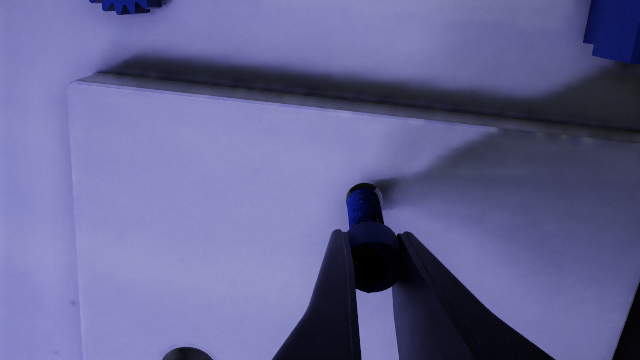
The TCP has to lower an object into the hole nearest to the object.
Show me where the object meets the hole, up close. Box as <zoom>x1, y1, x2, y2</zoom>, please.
<zoom>270, 140, 410, 280</zoom>
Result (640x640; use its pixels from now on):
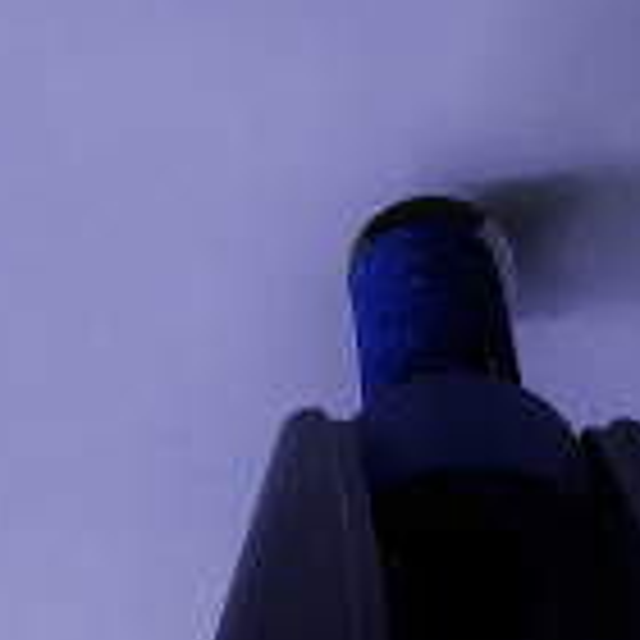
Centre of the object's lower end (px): [425, 281]
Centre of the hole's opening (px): [431, 274]
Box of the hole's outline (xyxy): [350, 198, 512, 348]
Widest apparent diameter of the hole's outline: 163 px
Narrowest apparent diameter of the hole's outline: 149 px
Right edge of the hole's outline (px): [512, 263]
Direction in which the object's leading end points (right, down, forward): [0.02, -0.44, 0.90]
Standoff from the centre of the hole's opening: 1.4 mm
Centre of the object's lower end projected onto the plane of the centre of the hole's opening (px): [424, 272]
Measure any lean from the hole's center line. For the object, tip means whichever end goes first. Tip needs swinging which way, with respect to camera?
Away from the camera.
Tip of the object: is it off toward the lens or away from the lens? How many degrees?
Toward the lens, 7°
